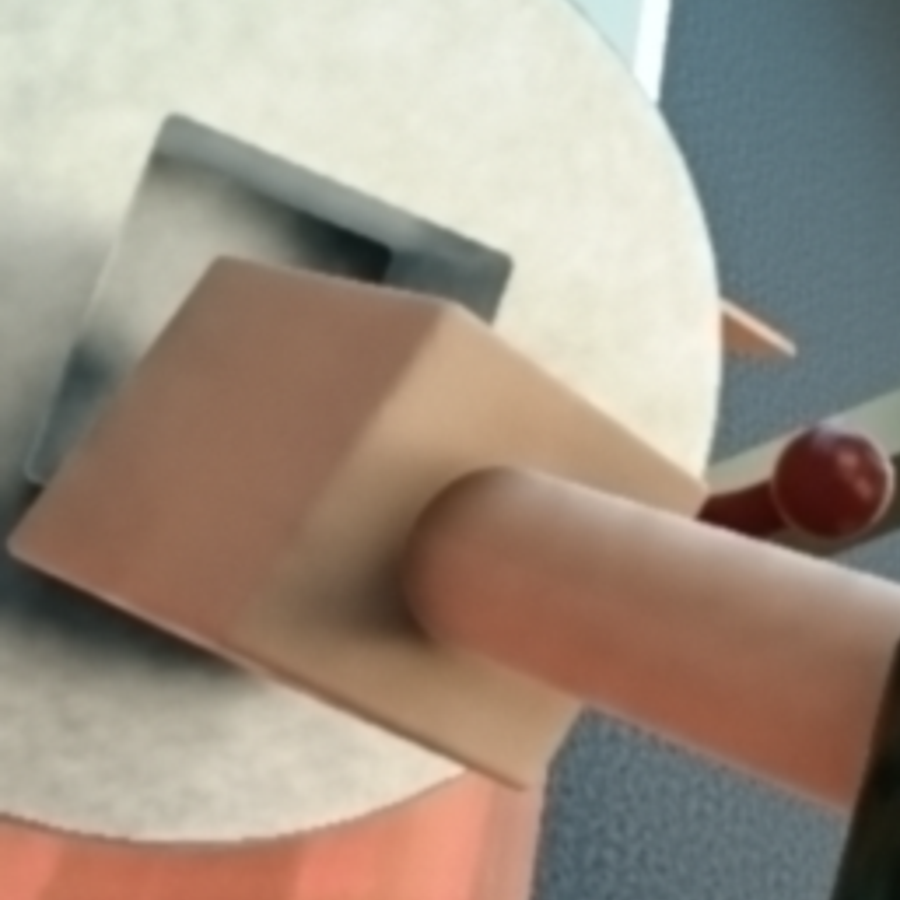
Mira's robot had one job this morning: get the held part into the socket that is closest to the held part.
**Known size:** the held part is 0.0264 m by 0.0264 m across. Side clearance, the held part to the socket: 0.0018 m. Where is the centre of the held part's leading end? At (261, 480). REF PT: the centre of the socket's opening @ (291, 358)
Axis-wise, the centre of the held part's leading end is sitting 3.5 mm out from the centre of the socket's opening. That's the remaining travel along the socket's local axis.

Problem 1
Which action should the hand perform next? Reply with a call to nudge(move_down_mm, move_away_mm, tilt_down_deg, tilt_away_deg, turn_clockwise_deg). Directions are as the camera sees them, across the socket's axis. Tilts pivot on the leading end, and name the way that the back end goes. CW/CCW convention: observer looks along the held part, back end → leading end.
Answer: nudge(-10.1, 1.4, -2, -4, -13)
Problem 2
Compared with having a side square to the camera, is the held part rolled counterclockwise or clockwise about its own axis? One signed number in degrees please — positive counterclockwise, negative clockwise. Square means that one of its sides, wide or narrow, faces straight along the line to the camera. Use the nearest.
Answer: -11.1
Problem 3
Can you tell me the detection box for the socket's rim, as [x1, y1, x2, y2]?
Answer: [19, 108, 517, 580]
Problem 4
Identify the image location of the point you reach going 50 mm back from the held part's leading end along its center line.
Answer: (644, 608)
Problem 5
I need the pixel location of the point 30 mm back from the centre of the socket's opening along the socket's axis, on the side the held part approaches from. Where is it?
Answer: (478, 388)
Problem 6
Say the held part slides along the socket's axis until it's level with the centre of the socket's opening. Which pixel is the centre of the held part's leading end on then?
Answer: (242, 475)
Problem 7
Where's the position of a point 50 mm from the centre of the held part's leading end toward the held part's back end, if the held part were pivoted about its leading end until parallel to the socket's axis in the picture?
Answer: (607, 569)
